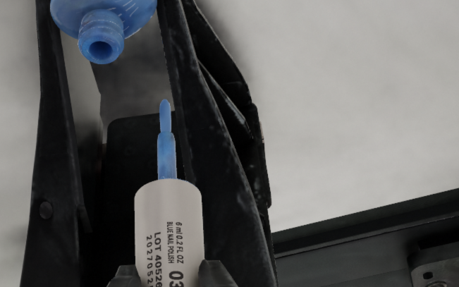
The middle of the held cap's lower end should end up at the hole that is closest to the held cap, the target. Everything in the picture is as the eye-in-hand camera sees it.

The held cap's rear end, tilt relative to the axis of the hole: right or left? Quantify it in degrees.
Left, 1 degree
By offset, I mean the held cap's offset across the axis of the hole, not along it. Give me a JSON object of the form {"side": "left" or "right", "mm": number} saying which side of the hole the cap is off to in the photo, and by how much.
{"side": "right", "mm": 17.9}
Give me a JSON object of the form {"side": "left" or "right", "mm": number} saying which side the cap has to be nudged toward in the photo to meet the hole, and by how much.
{"side": "left", "mm": 17.9}
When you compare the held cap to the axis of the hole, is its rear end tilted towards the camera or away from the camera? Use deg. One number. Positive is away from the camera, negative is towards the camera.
-1
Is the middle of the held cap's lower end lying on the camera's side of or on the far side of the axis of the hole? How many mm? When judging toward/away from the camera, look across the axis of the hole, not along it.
Far side, 11.1 mm
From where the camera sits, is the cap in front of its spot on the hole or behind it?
behind
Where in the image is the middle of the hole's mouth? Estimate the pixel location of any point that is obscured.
x=100, y=50
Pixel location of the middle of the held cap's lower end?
x=164, y=100
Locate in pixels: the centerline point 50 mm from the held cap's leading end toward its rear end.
x=169, y=253
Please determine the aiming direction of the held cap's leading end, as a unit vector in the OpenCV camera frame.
[-0.07, -0.76, 0.64]
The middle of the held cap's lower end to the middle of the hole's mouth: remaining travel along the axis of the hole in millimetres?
8.4 mm
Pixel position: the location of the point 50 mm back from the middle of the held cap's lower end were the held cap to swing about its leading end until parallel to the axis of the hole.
x=171, y=256
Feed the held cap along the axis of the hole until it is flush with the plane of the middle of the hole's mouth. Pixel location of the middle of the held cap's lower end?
x=163, y=80
